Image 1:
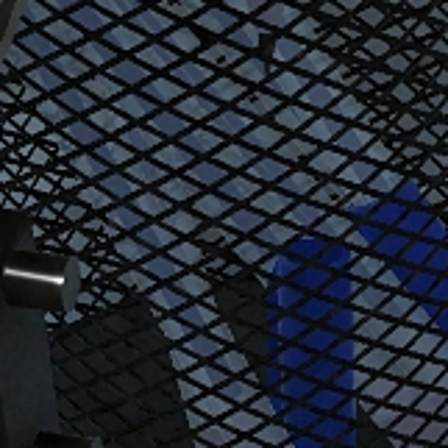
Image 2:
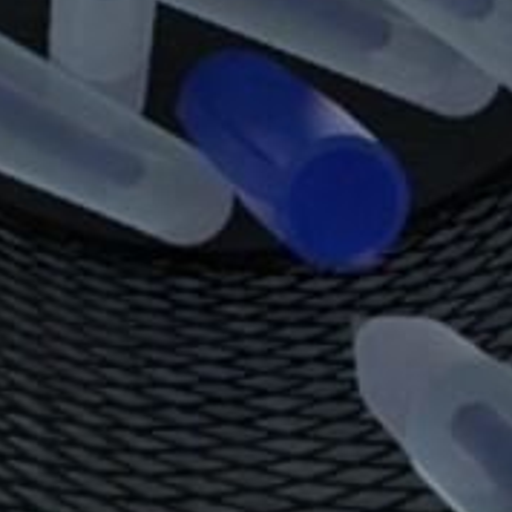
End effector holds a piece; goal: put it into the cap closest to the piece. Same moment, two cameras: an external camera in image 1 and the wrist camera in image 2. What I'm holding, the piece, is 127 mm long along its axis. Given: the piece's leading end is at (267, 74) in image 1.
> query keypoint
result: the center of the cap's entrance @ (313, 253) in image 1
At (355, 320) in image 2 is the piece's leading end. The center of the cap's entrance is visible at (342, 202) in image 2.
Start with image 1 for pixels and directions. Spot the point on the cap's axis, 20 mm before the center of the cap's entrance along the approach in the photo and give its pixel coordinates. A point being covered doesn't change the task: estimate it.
(308, 110)

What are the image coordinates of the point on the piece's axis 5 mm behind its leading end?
(266, 36)

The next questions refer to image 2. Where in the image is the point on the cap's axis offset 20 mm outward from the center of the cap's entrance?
(415, 272)

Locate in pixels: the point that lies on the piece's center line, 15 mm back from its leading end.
(424, 382)

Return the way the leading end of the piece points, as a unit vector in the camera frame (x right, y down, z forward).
[-0.31, -0.21, 0.93]

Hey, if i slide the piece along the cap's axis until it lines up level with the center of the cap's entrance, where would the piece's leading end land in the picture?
(265, 223)

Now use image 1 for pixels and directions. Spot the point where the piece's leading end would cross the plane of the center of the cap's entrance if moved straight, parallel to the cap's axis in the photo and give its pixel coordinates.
(276, 264)

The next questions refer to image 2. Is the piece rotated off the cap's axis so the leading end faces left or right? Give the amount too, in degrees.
1° left

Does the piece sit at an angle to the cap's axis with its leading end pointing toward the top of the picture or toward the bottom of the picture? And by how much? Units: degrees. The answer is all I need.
1° down

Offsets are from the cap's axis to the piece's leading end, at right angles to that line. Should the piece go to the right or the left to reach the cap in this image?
The right

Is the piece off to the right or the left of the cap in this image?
The left

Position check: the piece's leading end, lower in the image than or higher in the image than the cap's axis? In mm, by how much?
1.1 mm lower

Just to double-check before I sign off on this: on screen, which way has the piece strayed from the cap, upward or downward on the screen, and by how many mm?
Downward, 1.1 mm
